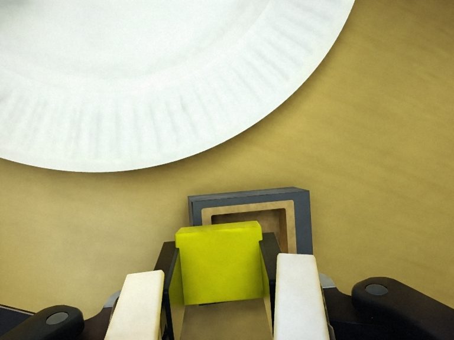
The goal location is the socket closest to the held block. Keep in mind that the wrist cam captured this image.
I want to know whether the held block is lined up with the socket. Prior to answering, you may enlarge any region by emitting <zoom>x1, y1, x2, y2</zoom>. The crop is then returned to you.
<zoom>110, 80, 370, 340</zoom>
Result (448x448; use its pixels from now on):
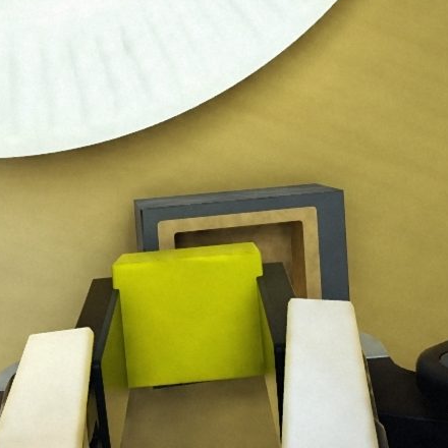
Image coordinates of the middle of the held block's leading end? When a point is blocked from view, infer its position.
[192, 303]
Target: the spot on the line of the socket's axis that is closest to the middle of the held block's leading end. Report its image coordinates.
[247, 284]
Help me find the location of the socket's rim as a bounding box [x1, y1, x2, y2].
[173, 219, 309, 342]
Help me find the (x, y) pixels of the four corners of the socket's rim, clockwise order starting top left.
[173, 232], [302, 219], [309, 326], [181, 342]
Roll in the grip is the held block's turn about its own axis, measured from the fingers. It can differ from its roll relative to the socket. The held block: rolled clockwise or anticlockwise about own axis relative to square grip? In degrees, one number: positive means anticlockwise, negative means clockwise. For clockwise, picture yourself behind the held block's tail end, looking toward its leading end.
0
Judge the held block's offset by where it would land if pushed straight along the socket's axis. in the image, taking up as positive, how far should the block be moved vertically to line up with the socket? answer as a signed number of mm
+4 mm
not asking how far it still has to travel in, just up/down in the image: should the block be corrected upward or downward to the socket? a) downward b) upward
b
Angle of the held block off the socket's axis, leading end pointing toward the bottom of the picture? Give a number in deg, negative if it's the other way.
4
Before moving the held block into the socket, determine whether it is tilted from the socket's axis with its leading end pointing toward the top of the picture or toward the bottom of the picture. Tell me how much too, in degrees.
down, 4 degrees
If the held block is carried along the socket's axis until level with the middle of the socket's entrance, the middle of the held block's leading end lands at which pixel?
[189, 298]
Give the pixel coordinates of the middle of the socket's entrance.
[242, 280]
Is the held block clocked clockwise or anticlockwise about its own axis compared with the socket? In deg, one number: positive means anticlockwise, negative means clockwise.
1
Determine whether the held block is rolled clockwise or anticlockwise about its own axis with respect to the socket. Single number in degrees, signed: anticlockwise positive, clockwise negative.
1
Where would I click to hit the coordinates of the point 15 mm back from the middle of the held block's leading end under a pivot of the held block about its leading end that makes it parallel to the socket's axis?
[204, 322]
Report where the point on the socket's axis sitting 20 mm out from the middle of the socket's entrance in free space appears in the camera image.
[265, 302]
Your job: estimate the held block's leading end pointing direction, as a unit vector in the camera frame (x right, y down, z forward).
[0.00, 0.02, 1.00]
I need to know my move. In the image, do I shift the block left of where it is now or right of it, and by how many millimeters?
Right of it, 13 mm
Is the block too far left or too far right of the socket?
left
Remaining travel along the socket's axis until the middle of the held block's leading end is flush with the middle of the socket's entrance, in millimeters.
4 mm
